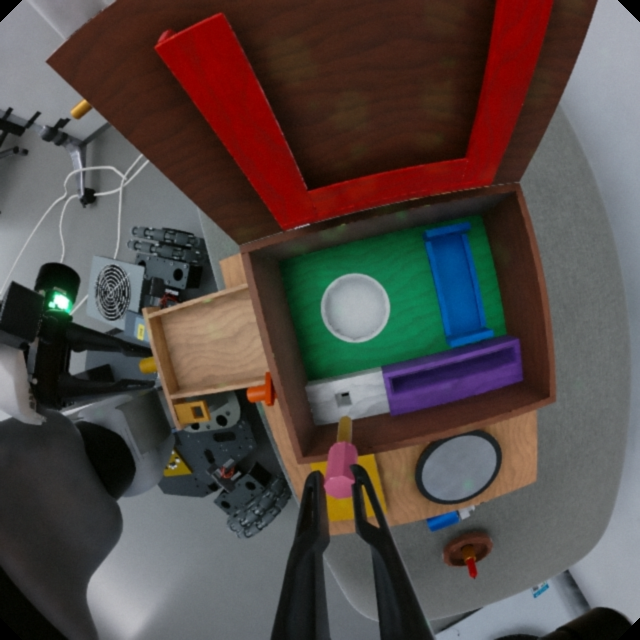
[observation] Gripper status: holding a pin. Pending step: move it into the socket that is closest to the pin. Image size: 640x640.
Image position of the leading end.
[345, 418]
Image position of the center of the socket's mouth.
[344, 399]
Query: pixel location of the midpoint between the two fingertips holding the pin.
[339, 467]
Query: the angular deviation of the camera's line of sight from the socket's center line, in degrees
21 degrees
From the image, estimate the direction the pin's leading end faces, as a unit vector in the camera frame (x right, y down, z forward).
[0.11, -0.19, 0.98]
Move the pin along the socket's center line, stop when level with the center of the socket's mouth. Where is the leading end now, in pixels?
[348, 404]
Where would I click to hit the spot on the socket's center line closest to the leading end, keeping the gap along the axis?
[341, 413]
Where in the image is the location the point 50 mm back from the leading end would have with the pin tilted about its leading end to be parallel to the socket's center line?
[335, 475]
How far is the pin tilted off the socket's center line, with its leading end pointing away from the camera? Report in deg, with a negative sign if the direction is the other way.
-5
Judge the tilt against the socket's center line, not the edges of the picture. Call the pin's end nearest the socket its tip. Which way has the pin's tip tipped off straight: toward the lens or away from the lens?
Toward the lens, by 5°.
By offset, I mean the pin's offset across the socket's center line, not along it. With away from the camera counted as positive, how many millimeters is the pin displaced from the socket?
2.2 mm
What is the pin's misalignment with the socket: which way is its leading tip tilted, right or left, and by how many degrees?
Left, 3 degrees
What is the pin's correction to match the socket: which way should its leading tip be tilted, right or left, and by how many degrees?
Right, 3 degrees
